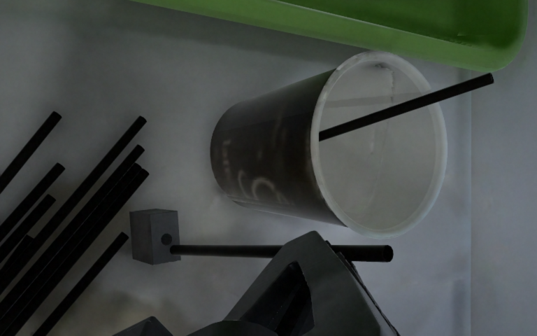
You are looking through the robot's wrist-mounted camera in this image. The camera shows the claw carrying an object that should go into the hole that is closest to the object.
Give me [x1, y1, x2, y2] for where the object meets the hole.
[120, 220, 220, 320]
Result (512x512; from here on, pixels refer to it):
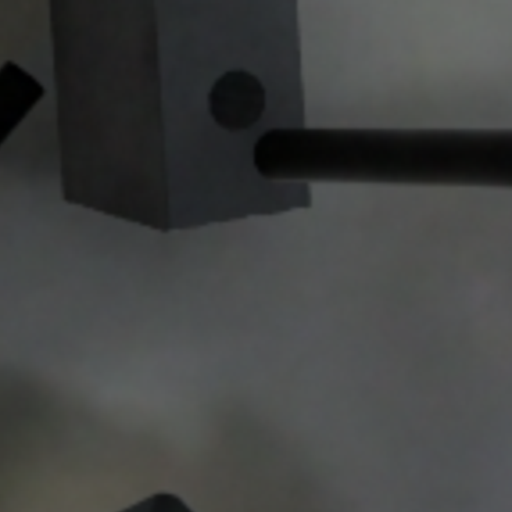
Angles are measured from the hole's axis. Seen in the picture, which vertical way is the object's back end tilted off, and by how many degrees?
Up, 6°
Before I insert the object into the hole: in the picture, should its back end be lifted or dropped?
Dropped
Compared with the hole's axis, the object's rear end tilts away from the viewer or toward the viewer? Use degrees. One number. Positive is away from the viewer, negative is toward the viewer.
1
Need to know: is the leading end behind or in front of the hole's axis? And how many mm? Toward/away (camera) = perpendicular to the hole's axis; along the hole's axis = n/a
4.4 mm behind
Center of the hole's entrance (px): (237, 100)
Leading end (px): (277, 154)
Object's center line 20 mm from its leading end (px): (400, 156)
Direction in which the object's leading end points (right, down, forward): [-0.59, 0.11, 0.80]
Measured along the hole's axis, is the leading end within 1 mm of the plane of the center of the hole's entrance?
Yes
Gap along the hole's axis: 0.3 mm
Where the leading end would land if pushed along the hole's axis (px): (275, 154)
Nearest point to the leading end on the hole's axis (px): (238, 100)
